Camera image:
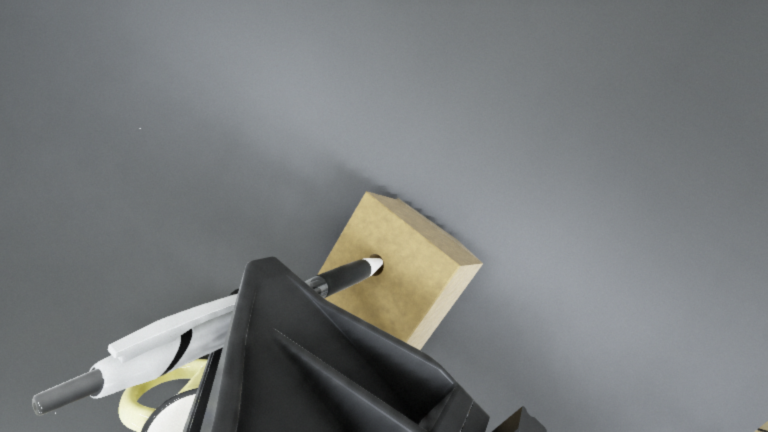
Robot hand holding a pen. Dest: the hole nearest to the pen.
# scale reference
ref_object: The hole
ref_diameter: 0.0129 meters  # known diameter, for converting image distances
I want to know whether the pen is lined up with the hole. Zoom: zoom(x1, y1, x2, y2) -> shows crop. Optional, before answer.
zoom(330, 230, 430, 330)
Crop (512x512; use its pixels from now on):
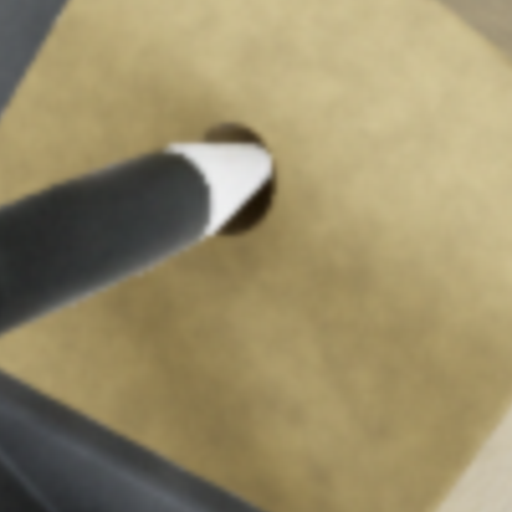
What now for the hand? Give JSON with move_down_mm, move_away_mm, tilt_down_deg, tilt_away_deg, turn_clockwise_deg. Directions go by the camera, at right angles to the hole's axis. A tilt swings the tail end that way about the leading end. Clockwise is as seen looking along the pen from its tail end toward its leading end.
{"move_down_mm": 1.6, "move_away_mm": 5.5, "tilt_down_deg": -10, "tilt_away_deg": 3, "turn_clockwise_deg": 0}
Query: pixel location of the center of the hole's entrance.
[228, 178]
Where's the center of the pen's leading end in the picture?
[257, 162]
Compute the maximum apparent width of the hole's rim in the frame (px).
113 px
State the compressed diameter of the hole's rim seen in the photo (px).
92 px
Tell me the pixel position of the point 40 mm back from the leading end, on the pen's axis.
[43, 252]
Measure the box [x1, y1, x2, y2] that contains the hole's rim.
[183, 122, 275, 235]
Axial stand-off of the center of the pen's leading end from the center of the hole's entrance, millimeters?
2.2 mm
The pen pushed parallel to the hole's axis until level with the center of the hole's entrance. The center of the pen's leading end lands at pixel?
[267, 162]
